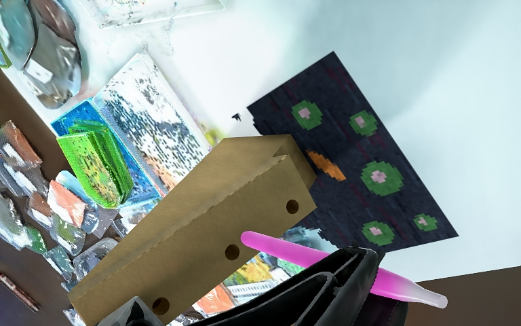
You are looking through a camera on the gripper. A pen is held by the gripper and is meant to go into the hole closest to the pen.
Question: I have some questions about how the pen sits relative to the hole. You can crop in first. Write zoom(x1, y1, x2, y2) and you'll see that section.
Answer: zoom(190, 170, 290, 270)
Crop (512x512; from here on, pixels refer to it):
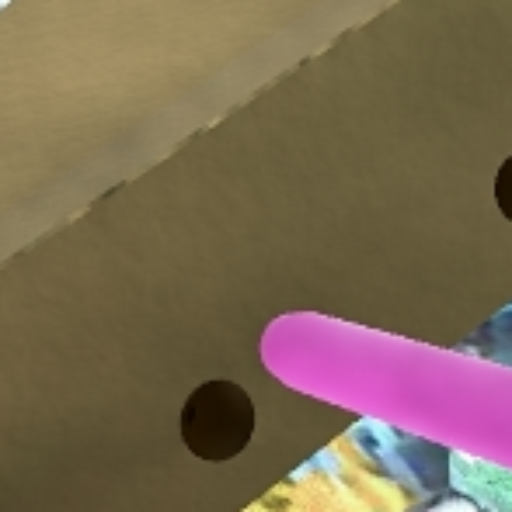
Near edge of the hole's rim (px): [180, 413]
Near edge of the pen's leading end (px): [258, 338]
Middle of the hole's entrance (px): [217, 420]
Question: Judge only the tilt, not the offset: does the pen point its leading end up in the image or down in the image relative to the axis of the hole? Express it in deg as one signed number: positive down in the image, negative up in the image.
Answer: -3.3
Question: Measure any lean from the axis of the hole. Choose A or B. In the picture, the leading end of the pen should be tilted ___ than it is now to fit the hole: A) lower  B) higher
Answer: A
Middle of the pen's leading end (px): [290, 346]
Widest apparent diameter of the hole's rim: 84 px
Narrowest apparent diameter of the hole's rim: 74 px
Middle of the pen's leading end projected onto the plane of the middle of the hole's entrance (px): [160, 324]
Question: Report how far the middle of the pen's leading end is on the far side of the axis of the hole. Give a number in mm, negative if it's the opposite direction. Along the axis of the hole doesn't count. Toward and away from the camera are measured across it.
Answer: -8.9
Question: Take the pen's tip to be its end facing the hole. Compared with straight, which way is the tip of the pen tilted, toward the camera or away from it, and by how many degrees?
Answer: Away from the camera, 4.1°
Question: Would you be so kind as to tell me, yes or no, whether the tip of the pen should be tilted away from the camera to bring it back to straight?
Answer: No
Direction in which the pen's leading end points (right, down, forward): [-0.39, 0.04, 0.92]
